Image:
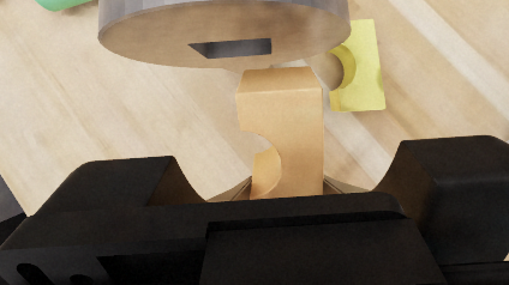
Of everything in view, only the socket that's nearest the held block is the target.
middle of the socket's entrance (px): (235, 49)
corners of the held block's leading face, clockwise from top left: (243, 68), (310, 63), (323, 88), (234, 94)
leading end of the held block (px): (277, 76)
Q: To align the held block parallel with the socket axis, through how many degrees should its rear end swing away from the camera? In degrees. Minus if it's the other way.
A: -27
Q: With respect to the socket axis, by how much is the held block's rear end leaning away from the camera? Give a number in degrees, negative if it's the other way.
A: 27
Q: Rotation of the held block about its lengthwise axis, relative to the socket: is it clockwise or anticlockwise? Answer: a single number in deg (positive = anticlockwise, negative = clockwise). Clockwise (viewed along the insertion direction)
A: 2
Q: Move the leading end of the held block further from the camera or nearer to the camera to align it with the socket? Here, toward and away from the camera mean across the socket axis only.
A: further
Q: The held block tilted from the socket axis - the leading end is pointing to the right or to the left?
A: left
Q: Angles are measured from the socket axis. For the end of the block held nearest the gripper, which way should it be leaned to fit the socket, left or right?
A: left
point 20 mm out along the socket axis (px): (237, 86)
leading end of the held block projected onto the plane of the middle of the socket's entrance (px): (275, 43)
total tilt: 27 degrees
